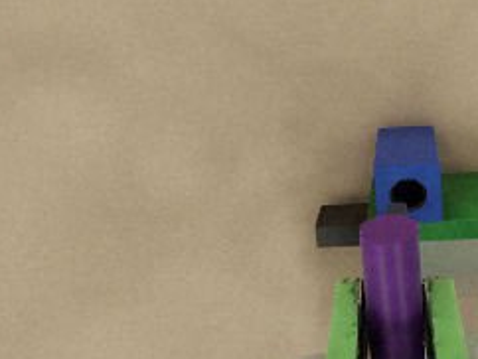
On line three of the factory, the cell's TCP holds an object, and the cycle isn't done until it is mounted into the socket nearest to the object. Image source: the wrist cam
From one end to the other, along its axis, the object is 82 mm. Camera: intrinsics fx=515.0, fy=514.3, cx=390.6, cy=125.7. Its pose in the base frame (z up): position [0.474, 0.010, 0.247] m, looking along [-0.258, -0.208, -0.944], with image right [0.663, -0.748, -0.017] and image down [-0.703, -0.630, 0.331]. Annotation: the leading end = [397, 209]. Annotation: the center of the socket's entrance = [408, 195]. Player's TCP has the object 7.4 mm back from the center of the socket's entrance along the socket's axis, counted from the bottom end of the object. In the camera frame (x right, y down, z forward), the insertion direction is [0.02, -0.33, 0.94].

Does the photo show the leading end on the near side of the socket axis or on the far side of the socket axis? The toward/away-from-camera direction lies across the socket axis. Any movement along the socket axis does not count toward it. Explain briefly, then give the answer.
Leading end at [397, 209], socket at [408, 195]
Gap along the axis ≈ 7.4 mm
Pushed straight in, it lands at [397, 200]
Its miss has a component of 5.3 px to the far side
Scale that way ≈ 2.1 px/mm
Offset = 5.3 / 2.1 = 2.5 mm
Answer: Far side
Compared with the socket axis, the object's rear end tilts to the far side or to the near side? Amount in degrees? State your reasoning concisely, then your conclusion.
If it were straight, the object would be seen about 28° from end-on
It's seen about 28° from end-on
Its rear end leans 28 - 28 = 0°
Answer: 0 degrees
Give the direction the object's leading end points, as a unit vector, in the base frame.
[-0.01, 0.00, -1.00]
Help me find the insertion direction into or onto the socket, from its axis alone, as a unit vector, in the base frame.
[0.00, 0.00, -1.00]
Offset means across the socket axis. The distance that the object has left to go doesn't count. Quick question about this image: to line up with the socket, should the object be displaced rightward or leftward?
It should be displaced rightward.
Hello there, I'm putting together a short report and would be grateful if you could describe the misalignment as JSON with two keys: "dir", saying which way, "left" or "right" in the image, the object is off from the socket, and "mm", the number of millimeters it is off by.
{"dir": "left", "mm": 4.8}
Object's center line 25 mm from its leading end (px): [397, 241]
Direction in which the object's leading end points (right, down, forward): [0.01, -0.32, 0.95]
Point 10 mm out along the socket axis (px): [408, 206]
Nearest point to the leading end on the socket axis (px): [408, 203]
